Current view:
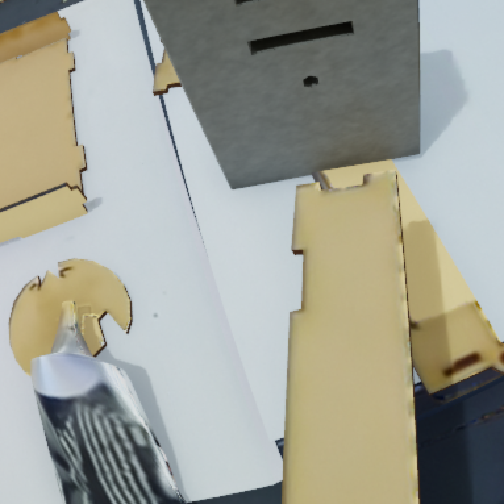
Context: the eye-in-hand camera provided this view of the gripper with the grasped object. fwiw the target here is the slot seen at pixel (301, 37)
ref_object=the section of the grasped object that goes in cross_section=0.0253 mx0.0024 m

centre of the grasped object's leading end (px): (346, 179)
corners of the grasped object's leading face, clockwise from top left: (296, 185), (395, 167), (397, 174), (299, 191)
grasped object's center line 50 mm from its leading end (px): (347, 378)
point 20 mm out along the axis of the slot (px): (310, 92)
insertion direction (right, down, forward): [-0.13, -0.79, 0.60]
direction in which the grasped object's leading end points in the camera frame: [0.02, -0.75, 0.66]
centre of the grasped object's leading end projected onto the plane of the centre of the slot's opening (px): (325, 77)
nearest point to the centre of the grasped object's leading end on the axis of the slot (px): (319, 142)

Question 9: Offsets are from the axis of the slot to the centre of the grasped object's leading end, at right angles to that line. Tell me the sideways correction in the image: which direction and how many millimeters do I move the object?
Left, 4.6 mm

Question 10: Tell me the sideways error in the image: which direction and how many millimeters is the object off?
Right, 4.6 mm

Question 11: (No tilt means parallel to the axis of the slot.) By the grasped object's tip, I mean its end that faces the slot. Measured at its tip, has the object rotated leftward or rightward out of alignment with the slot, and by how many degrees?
Rightward, 8°

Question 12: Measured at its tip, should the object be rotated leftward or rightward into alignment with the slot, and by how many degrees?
Leftward, 8°

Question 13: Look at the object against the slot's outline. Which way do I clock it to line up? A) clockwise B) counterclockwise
A

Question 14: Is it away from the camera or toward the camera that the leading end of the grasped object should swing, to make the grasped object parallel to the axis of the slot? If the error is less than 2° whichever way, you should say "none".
toward

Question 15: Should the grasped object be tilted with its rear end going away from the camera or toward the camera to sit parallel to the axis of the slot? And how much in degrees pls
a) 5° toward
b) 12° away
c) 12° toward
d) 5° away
d

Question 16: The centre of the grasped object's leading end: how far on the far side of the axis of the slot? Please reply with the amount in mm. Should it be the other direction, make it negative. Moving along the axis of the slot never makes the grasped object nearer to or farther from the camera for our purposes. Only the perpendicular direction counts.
16.2
